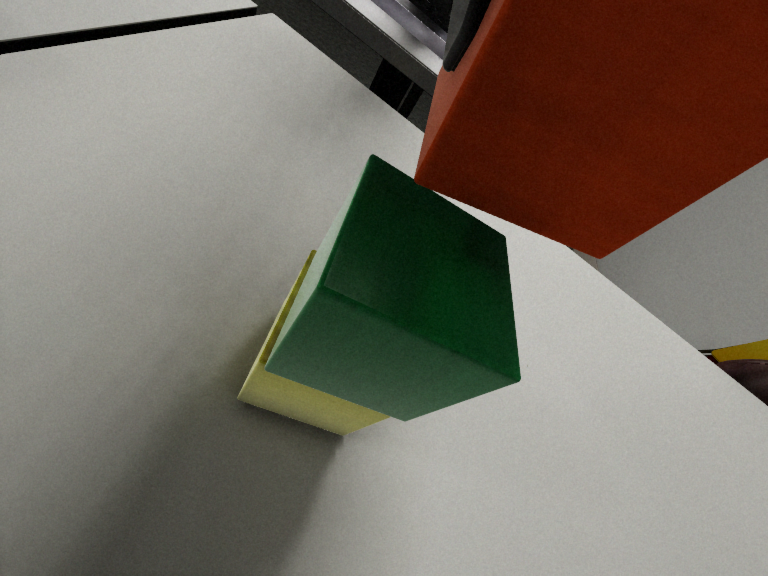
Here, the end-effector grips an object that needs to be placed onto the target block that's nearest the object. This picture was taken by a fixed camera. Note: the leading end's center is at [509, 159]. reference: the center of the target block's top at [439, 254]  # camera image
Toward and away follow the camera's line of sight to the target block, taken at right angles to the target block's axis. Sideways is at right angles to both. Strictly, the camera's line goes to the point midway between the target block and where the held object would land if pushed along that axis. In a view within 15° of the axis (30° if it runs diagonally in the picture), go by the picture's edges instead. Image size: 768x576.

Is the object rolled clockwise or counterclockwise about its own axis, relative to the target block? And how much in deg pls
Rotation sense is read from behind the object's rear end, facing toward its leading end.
Counterclockwise, 1 deg
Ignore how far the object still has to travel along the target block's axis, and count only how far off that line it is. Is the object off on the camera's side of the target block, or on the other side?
the other side
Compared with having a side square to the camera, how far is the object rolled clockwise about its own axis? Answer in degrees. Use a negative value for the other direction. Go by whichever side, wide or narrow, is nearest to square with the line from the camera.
-23
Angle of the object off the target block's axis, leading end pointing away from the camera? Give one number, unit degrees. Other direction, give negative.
+11
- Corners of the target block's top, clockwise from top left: [371, 150], [507, 235], [524, 383], [315, 287]
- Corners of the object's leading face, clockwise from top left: [437, 76], [575, 142], [600, 261], [411, 184]
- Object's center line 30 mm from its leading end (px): [609, 34]
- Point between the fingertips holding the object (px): [578, 113]
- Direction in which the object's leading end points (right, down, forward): [-0.30, 0.46, 0.83]
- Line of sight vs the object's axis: 63 deg
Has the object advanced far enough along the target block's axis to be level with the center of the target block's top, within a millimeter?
No
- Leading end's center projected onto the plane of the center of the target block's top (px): [466, 204]
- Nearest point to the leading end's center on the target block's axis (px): [491, 205]
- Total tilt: 12 deg
